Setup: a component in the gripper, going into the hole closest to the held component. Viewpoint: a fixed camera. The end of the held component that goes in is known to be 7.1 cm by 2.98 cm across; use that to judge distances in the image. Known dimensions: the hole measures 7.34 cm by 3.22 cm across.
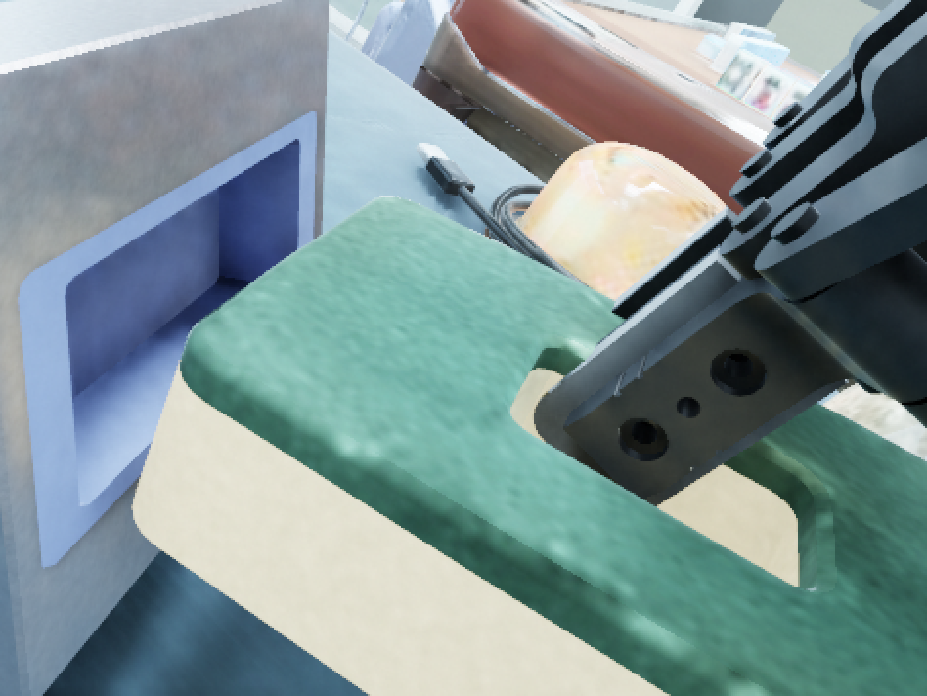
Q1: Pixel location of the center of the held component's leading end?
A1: (271, 322)

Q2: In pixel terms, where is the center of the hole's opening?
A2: (210, 290)

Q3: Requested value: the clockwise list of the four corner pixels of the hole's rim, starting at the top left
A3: (63, 282), (300, 136), (297, 295), (80, 513)

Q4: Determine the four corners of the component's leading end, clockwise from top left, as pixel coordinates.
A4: (177, 324), (382, 187), (329, 321), (121, 504)

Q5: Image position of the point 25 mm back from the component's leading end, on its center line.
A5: (414, 405)

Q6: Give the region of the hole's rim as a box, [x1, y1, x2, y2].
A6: [63, 136, 300, 513]

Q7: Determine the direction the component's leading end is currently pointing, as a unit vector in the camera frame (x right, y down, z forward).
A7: [-0.84, -0.45, 0.29]

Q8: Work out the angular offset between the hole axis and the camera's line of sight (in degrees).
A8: 65.1

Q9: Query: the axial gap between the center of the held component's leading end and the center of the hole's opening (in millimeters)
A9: 10.4

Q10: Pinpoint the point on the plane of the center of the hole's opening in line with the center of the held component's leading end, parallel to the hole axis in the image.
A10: (210, 310)

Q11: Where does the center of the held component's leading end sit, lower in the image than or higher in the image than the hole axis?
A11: lower

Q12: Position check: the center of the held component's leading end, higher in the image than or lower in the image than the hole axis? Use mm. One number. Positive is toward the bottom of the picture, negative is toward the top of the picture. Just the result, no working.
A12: +3.1

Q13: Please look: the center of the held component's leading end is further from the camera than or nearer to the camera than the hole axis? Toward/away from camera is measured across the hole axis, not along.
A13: further

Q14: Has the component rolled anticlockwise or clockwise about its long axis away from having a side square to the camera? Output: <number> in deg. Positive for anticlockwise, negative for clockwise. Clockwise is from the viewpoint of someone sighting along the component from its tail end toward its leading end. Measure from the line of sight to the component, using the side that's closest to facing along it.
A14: +33.5

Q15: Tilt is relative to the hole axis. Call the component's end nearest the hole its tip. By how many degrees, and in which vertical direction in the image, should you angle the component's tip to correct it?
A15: 18.0° down

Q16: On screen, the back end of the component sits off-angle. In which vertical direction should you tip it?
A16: Up

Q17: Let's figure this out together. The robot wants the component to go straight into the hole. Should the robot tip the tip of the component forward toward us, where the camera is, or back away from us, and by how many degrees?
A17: Back away from us, 4.3 degrees.
